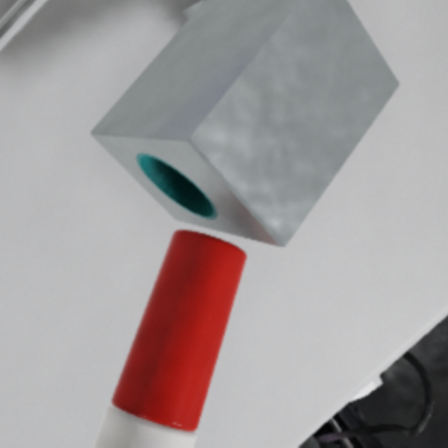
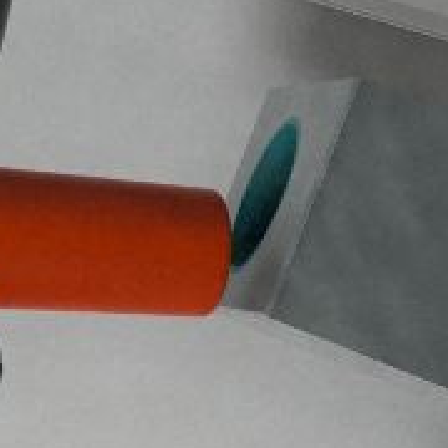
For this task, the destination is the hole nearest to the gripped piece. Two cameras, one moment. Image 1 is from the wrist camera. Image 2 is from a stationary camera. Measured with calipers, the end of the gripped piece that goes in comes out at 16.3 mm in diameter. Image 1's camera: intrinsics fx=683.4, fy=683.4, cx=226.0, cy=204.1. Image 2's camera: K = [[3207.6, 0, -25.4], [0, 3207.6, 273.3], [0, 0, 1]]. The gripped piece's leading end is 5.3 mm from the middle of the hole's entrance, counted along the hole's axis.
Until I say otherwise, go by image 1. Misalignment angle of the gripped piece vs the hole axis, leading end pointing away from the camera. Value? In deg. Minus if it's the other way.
-2.8
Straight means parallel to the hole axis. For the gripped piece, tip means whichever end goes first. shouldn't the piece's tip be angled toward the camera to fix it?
no
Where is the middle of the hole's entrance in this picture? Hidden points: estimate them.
[176, 187]
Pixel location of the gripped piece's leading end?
[210, 242]
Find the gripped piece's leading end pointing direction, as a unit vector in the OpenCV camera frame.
[0.30, -0.92, 0.23]
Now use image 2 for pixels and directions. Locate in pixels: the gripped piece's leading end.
[211, 253]
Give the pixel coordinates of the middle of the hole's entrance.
[262, 195]
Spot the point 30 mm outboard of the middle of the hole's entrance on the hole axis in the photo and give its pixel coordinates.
[37, 104]
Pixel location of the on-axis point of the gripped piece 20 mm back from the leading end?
[51, 241]
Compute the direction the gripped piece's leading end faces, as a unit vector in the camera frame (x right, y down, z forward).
[0.96, 0.06, 0.28]
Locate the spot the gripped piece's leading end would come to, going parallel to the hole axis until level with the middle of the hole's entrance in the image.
[251, 269]
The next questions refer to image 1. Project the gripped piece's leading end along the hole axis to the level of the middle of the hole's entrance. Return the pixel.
[226, 221]
